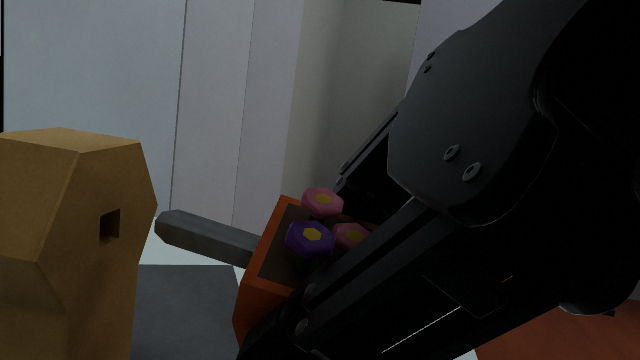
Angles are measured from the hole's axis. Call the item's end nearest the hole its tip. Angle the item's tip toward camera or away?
away

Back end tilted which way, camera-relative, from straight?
Away from the camera.

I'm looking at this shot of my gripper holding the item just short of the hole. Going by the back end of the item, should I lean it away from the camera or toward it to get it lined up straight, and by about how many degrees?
Toward the camera, 7°

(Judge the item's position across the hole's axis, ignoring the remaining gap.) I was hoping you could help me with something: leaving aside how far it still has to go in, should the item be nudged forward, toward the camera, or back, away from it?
forward

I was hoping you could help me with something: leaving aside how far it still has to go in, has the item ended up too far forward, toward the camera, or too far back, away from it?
back

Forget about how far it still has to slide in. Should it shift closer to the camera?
Yes

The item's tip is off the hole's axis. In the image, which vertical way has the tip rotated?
Up

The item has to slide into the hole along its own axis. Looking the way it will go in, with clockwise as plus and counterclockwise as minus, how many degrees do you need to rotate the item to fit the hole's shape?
+21°

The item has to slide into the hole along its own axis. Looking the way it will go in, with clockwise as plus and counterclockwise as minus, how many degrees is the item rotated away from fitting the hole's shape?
-21°

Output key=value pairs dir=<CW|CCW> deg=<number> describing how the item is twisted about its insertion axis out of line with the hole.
dir=CCW deg=21

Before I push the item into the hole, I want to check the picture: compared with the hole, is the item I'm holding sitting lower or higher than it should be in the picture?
higher

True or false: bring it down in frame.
True

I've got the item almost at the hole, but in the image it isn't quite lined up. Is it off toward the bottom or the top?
top
